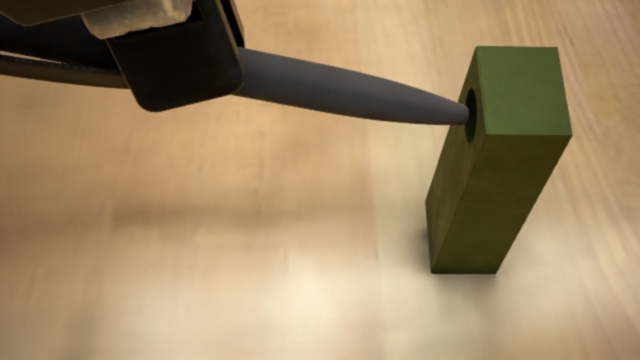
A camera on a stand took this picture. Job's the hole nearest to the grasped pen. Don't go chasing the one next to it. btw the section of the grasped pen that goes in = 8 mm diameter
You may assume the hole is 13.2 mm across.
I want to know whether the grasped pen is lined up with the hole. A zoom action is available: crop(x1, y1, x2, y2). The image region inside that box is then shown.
crop(310, 10, 530, 230)
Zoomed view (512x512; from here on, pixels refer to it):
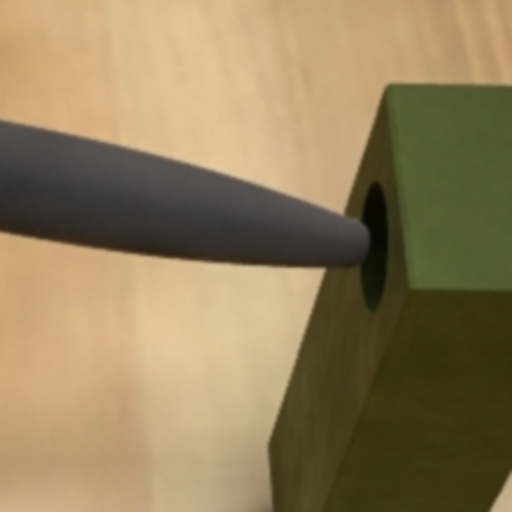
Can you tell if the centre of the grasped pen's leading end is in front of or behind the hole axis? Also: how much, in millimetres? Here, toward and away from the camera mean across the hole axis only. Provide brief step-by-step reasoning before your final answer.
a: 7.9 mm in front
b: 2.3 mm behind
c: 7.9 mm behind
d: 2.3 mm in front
Leading end at (363, 246), hole at (373, 246)
Gap along the axis ≈ 2.7 mm
Pushed straight in, it lands at (391, 247)
Its miss has a component of 17.6 px toward the viewer
Scale that way ≈ 2.22 px/mm
Offset = 17.6 / 2.22 = 7.9 mm
Answer: a
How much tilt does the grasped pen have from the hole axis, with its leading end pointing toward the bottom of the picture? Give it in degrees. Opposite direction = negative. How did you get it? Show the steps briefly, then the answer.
Leading end at (363, 246)
30 mm back along its center line: (69, 192)
If it were straight, that would be at (51, 242)
The difference has a component of 50.0 px toward the top of the picture
At about 10.71 px/mm, that's 50.0 / 10.71 = 4.7 mm
Its tail end leans asin(4.7 / 30) = 9° that way, so its leading end points toward the bottom of the picture
Answer: 9
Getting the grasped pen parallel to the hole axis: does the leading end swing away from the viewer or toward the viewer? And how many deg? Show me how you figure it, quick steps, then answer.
If it were straight, the grasped pen would be seen about 78° from end-on
It's seen about 65° from end-on
Its tail end leans 78 - 65 = 13° toward the viewer, so its leading end points away from the viewer
Answer: toward, 13°
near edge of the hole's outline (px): (388, 246)
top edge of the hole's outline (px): (375, 180)
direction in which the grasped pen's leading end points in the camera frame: [0.95, 0.15, 0.29]
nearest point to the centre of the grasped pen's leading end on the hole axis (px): (346, 246)
